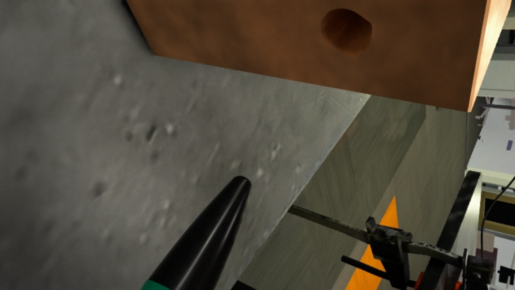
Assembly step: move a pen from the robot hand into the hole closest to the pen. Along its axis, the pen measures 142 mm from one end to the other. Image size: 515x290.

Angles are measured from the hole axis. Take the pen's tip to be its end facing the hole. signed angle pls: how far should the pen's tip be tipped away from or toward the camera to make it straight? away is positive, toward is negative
-1.6°

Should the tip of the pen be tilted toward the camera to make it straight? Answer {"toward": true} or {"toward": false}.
{"toward": true}

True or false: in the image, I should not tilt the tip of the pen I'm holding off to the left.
True

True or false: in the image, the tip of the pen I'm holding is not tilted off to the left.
False

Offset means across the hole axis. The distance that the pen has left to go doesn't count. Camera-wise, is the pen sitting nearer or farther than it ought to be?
farther

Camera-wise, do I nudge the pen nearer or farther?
nearer
